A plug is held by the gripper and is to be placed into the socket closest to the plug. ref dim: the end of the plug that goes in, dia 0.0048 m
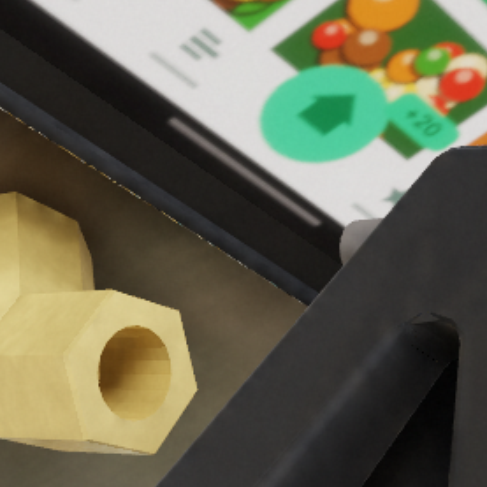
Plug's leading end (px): (359, 249)
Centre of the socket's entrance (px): (135, 373)
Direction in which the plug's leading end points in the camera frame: [-0.77, 0.07, 0.63]
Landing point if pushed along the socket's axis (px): (144, 265)
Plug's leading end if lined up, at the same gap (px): (352, 372)
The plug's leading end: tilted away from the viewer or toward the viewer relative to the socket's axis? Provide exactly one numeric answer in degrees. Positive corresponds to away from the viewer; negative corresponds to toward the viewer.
0
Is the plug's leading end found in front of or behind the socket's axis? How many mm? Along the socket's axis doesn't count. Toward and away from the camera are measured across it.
1.4 mm behind
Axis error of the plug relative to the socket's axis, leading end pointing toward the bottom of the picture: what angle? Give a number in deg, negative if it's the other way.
0
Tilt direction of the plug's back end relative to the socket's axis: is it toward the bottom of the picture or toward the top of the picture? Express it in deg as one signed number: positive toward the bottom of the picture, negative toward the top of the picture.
0
